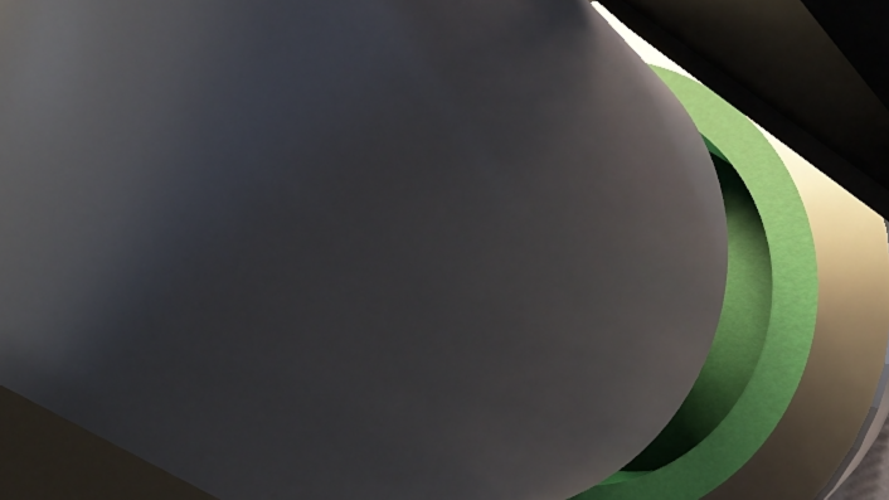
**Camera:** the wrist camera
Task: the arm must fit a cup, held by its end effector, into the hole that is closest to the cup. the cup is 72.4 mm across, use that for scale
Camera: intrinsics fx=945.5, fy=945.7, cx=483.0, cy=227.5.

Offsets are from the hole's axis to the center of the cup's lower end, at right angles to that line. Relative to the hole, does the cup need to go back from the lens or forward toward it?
Back from the lens, 3.4 mm.

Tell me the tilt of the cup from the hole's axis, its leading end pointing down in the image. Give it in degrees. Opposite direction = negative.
1

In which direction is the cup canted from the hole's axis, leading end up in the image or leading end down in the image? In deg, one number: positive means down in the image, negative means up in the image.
1

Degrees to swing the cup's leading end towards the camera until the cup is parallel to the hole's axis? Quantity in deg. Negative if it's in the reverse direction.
1

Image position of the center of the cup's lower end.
[476, 256]

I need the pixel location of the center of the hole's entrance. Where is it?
[571, 284]

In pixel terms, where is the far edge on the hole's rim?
[410, 241]

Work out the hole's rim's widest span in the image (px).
391

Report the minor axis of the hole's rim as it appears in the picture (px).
366

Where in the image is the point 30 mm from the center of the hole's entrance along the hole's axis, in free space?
[507, 268]

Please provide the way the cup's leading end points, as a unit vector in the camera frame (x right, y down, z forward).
[0.42, 0.16, 0.89]

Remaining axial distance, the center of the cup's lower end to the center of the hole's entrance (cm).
4.84 cm

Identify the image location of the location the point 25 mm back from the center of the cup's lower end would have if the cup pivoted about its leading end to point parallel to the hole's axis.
[386, 231]

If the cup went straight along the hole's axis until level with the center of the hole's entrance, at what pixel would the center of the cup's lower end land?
[588, 286]

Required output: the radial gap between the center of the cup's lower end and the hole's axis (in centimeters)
0.35
